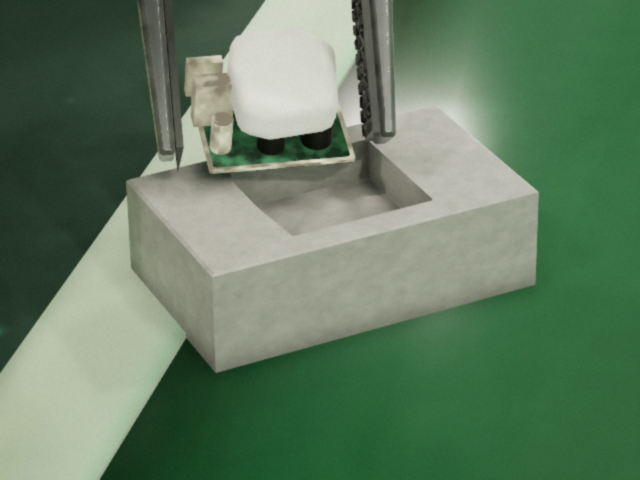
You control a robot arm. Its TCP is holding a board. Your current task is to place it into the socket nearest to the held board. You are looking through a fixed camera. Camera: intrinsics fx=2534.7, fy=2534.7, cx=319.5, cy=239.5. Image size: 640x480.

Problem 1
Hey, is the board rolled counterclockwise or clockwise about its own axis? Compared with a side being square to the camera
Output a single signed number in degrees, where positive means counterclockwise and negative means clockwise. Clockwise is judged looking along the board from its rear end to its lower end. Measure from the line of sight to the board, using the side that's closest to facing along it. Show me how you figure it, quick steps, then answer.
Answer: Across its lower end, its midline runs from (192, 128) to (341, 116)
Square to the camera, that would run from (191, 115) to (342, 129)
So it's rolled about 15° counterclockwise
Final answer: +15

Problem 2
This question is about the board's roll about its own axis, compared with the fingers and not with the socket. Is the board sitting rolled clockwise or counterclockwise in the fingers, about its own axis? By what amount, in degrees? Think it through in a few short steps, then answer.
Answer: Across its lower end, its midline runs from (192, 128) to (341, 116)
Square in the fingers, that would run from (191, 123) to (342, 121)
So it's rolled about 6° counterclockwise
Final answer: counterclockwise, 6°

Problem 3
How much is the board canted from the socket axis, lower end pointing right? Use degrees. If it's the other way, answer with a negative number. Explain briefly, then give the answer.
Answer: Lower end at (267, 122)
20 mm back along its center line: (272, 69)
If it were straight, that would be at (265, 58)
The difference has a component of 6.6 px right
At about 3.63 px/mm, that's 6.6 / 3.63 = 1.8 mm
Its rear end leans asin(1.8 / 20) = 5° that way, so its lower end points left
Final answer: -5

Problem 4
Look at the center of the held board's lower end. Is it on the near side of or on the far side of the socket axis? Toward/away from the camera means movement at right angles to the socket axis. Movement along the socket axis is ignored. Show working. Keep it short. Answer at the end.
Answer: Lower end at (267, 122), socket at (328, 186)
Gap along the axis ≈ 7.9 mm
Pushed straight in, it lands at (267, 147)
Its miss has a component of 40.7 px to the far side
Scale that way ≈ 1.72 px/mm
Offset = 40.7 / 1.72 = 23.7 mm
Final answer: far side

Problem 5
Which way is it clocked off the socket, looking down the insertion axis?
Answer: Clockwise

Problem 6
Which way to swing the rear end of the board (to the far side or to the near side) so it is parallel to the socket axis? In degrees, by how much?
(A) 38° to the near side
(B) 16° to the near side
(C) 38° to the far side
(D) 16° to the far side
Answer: D

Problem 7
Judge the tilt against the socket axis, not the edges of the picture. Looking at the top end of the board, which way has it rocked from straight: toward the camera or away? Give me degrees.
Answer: Toward the camera, 16°

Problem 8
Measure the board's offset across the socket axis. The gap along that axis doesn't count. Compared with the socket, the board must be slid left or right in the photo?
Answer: Right
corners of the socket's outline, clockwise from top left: (225, 173), (366, 139), (433, 200), (287, 237)
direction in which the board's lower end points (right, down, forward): [-0.08, 0.69, 0.72]
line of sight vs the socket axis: 61°
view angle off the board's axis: 47°
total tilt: 17°
